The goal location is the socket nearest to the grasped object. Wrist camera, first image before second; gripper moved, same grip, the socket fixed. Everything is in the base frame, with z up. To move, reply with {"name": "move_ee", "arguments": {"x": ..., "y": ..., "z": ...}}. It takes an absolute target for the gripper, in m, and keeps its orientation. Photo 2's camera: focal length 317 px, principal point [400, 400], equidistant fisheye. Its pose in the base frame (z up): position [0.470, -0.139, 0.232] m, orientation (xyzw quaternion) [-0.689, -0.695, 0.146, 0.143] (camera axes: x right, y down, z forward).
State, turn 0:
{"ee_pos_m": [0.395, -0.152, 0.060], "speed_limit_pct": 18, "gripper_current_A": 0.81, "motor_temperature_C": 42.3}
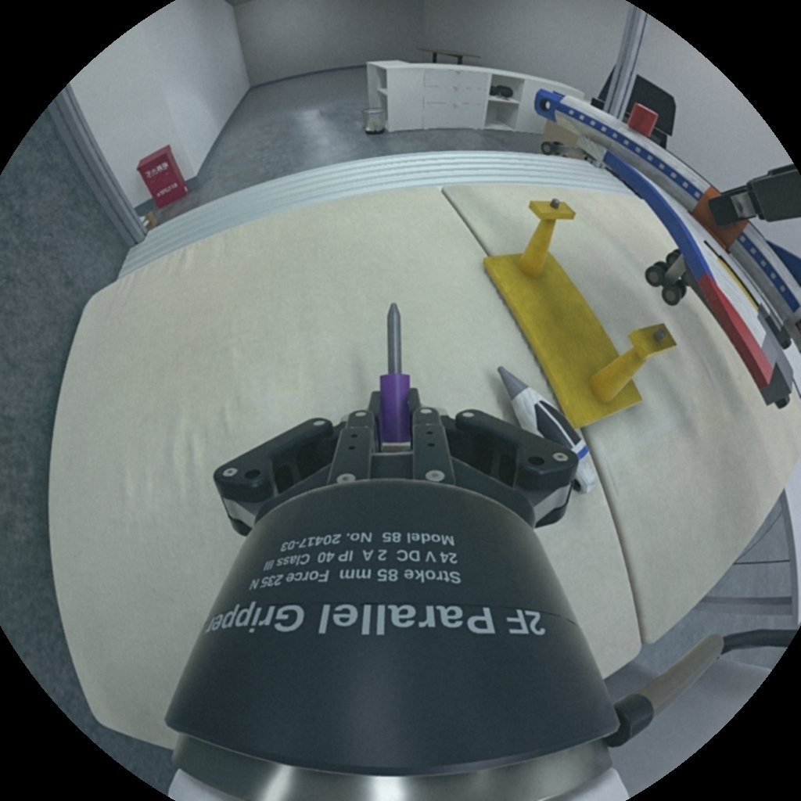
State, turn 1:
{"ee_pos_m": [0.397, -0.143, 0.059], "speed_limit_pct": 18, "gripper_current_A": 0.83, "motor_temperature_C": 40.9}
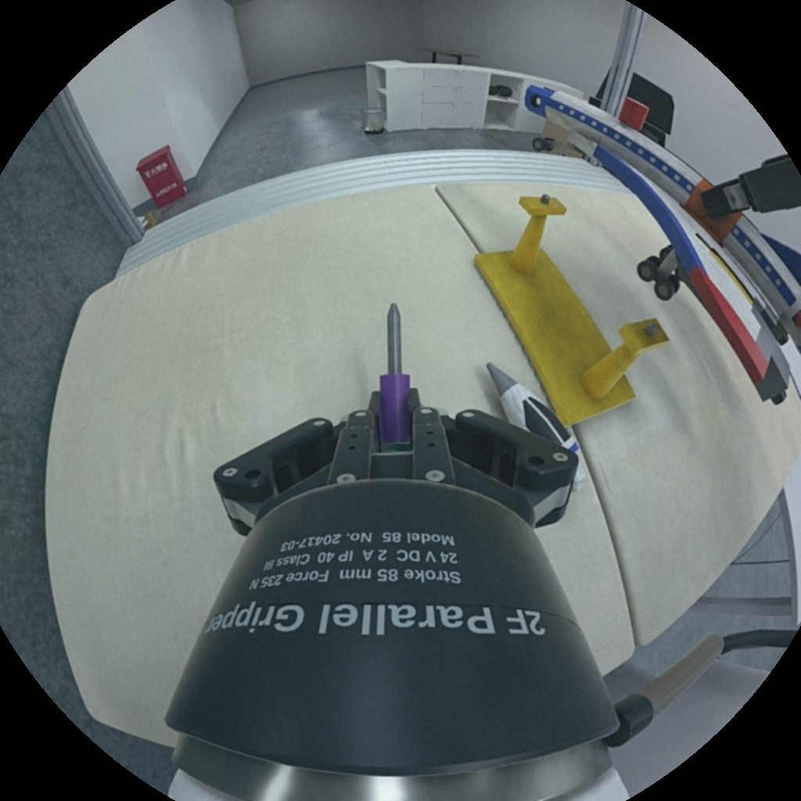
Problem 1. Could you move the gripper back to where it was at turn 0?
{"name": "move_ee", "arguments": {"x": 0.395, "y": -0.152, "z": 0.060}}

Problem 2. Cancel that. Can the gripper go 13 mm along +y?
{"name": "move_ee", "arguments": {"x": 0.397, "y": -0.130, "z": 0.059}}
